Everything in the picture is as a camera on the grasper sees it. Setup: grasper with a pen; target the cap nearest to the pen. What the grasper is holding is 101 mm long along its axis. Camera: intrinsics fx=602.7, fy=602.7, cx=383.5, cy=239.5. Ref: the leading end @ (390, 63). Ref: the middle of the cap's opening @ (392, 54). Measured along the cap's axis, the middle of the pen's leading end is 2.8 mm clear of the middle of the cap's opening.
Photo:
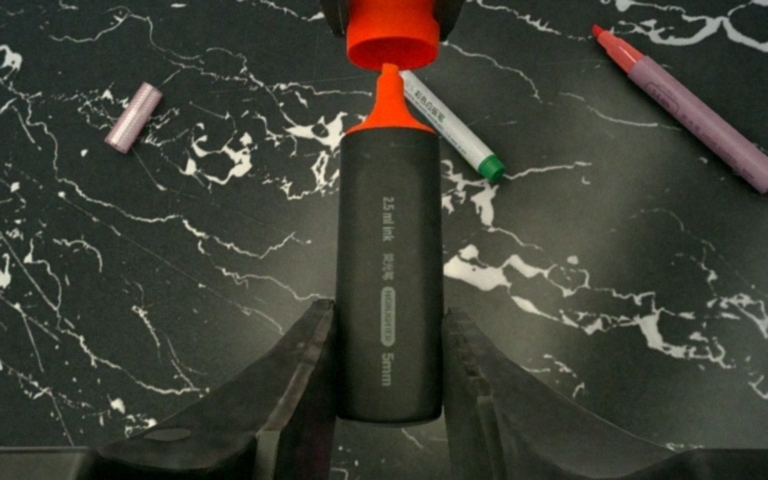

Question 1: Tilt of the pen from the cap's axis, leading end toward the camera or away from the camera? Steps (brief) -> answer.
If it were straight, the pen would be seen about 55° from end-on
It's seen about 51° from end-on
Its tail end leans 55 - 51 = 4° toward the camera, so its leading end points away from the camera
Answer: away
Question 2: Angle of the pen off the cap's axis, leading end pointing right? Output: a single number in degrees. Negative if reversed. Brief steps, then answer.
Leading end at (390, 63)
50 mm back along its center line: (389, 218)
If it were straight, that would be at (386, 224)
The difference has a component of 3.3 px right
At about 3.83 px/mm, that's 3.3 / 3.83 = 0.9 mm
Its tail end leans asin(0.9 / 50) = 1° that way, so its leading end points left
Answer: -1
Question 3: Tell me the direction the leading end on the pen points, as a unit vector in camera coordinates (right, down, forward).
[0.01, -0.92, 0.39]
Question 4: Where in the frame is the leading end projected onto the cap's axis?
(392, 63)
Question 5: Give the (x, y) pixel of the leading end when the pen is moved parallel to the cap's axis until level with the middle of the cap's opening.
(390, 55)
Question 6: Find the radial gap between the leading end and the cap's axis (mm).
0.6 mm
